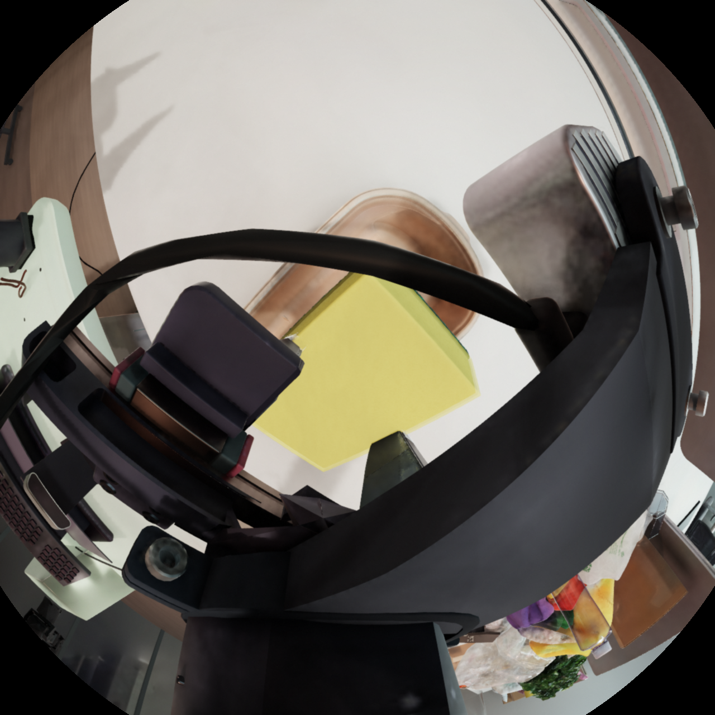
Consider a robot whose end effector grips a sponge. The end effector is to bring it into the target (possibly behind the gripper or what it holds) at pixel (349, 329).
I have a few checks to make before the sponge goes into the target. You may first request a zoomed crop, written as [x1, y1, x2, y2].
[150, 120, 590, 560]
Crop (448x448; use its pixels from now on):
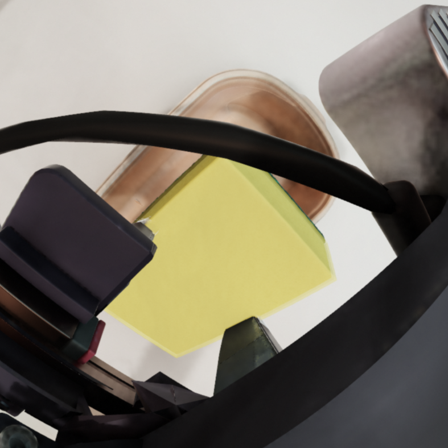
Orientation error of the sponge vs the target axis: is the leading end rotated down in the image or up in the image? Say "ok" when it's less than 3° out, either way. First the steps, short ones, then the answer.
Leading end at (202, 244)
30 mm back along its center line: (191, 284)
If it were straight, that would be at (203, 265)
The difference has a component of 20.7 px down in the image
At about 2.1 px/mm, that's 20.7 / 2.1 = 9.9 mm
Its rear end leans asin(9.9 / 30) = 19° that way, so its leading end points up in the image
So: up
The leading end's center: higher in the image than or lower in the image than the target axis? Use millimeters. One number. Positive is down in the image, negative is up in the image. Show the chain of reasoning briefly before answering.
Leading end at (202, 244), target at (202, 212)
Gap along the axis ≈ 29.2 mm
Pushed straight in, it lands at (201, 229)
Its miss has a component of 16.9 px down in the image
Scale that way ≈ 1.6 px/mm
Offset = 16.9 / 1.6 = 10.6 mm
So: 10.6
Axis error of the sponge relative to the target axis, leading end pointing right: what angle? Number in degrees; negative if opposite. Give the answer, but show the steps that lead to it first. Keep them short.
Leading end at (202, 244)
30 mm back along its center line: (191, 284)
If it were straight, that would be at (203, 265)
The difference has a component of 12.4 px left
At about 2.31 px/mm, that's 12.4 / 2.31 = 5.4 mm
Its rear end leans asin(5.4 / 30) = 10° that way, so its leading end points right
So: 10
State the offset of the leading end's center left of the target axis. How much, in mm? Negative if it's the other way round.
0.7
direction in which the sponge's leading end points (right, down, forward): [0.14, -0.59, 0.79]
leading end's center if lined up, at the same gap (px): (203, 224)
